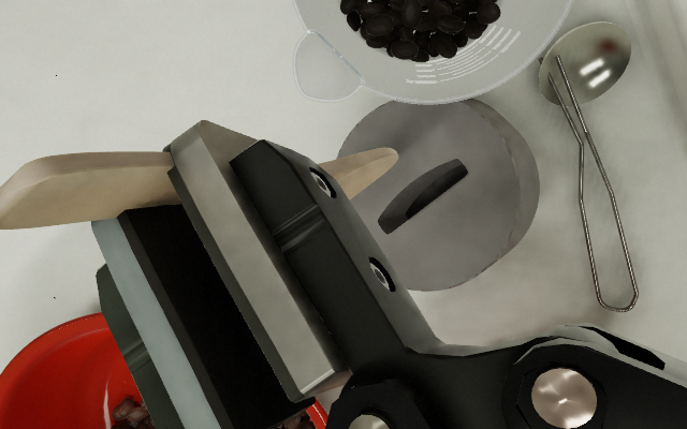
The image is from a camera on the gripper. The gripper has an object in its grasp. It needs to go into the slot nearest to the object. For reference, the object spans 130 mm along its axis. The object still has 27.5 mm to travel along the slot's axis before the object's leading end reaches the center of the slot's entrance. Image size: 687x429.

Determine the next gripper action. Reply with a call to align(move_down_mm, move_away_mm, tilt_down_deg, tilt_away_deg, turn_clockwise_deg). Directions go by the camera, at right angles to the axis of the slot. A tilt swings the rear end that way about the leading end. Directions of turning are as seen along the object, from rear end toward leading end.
align(5.6, -6.5, 1, 7, 0)
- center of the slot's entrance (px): (418, 194)
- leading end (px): (366, 183)
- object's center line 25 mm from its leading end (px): (339, 183)
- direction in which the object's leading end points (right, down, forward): [0.30, -0.05, 0.95]
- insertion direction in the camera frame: [0.42, -0.08, 0.91]
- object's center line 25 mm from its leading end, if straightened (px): (328, 186)
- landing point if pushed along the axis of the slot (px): (397, 179)
